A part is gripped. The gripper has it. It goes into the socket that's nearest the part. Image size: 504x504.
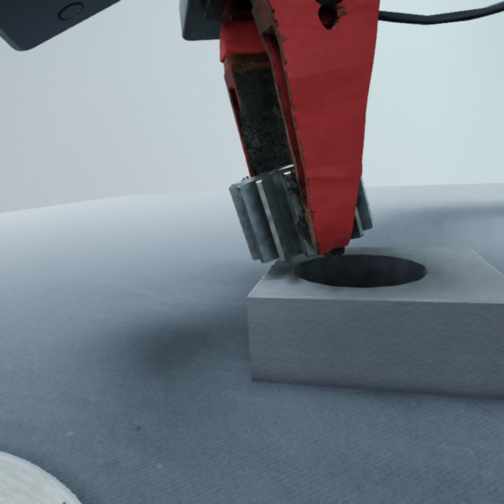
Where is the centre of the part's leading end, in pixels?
(311, 239)
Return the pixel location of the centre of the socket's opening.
(358, 268)
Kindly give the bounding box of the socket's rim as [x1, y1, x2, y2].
[293, 254, 427, 287]
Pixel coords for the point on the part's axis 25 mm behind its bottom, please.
(290, 167)
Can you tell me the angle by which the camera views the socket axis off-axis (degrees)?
75.5°
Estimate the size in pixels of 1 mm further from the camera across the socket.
0.8
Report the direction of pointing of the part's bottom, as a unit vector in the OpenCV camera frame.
[0.30, 0.93, 0.22]
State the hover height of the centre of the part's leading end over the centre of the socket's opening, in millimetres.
10 mm
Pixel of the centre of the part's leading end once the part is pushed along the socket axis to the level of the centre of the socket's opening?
(312, 268)
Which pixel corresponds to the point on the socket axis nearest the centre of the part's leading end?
(358, 238)
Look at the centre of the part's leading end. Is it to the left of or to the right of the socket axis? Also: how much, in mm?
Left, 15 mm
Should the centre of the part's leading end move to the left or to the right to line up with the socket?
Right
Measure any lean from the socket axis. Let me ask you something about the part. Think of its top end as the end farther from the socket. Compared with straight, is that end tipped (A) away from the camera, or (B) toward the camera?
B
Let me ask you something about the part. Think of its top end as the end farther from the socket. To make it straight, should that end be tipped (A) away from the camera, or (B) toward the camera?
A
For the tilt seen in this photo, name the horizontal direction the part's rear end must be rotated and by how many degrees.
Right, 14.0°
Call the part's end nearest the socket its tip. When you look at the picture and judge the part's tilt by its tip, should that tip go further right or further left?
The tip should go further left.
